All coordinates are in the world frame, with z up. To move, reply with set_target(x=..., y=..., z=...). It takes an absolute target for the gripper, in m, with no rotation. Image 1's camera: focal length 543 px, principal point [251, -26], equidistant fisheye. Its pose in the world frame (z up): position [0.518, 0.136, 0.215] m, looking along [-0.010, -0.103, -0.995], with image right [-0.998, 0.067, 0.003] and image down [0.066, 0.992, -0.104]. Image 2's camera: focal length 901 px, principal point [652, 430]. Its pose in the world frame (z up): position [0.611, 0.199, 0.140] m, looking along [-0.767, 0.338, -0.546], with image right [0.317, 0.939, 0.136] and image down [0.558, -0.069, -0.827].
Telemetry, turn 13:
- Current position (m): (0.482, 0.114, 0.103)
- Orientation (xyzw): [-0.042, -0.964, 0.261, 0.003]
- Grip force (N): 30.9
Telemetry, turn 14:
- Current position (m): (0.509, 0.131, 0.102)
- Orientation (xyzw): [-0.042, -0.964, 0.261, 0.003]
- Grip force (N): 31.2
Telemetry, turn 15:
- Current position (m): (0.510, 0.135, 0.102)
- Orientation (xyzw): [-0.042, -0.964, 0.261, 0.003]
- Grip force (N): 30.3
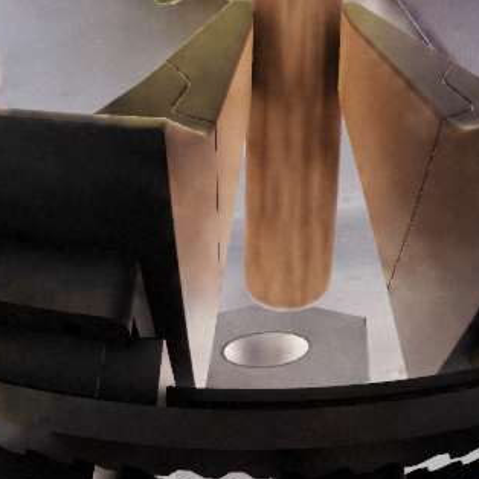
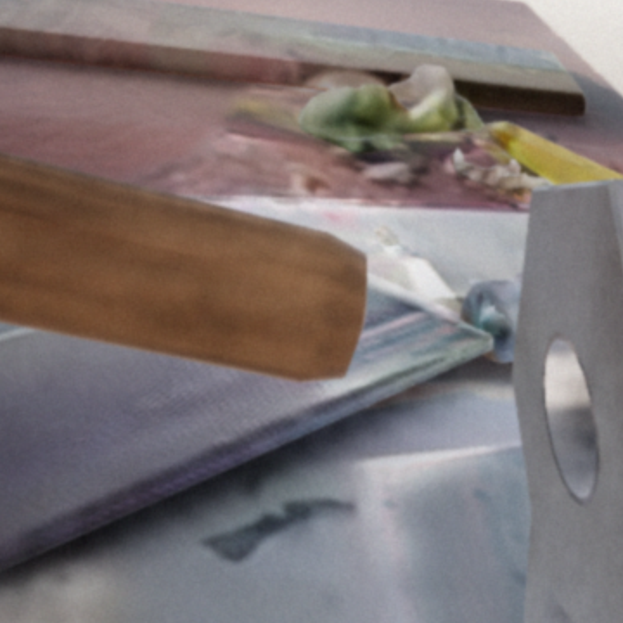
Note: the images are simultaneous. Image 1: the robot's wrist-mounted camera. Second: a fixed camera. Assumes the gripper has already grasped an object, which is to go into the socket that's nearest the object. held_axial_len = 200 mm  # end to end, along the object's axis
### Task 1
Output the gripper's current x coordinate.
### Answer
0.510
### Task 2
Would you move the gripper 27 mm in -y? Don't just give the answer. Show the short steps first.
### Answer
Now at (0.510, 0.135, 0.102)
Move by (0.000, -0.027, 0.000)
x: 0.510 + 0.000 = 0.510
y: 0.135 - 0.027 = 0.108
z: 0.102 + 0.000 = 0.102
=> set_target(x=0.510, y=0.108, z=0.102)
